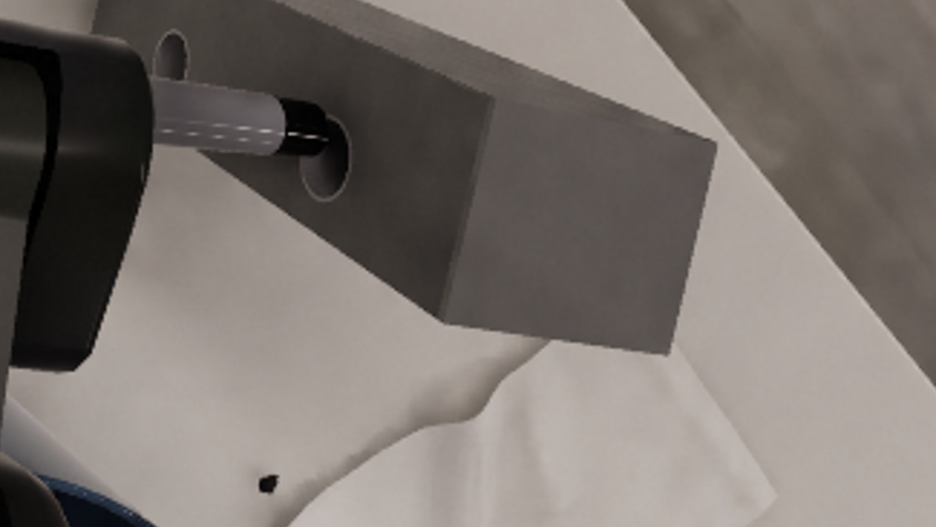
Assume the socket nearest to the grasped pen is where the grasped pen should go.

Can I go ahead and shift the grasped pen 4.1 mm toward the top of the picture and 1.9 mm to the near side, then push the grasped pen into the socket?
No. That move goes the wrong way. Tilt the grasped pen's rear end 3° toward the top of the picture and 3° to the far side, pivoting on its leading end. Shift the grasped pen 4.1 mm toward the bottom of the picture and 1.9 mm to the near side. Then slide it straight in.

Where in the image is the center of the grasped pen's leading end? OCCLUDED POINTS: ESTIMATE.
(313, 130)

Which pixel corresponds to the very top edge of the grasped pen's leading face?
(315, 102)

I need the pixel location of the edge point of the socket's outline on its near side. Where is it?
(349, 162)

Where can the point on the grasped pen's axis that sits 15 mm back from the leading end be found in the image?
(239, 121)

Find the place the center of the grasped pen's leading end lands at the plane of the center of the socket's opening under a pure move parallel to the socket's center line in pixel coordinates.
(320, 131)
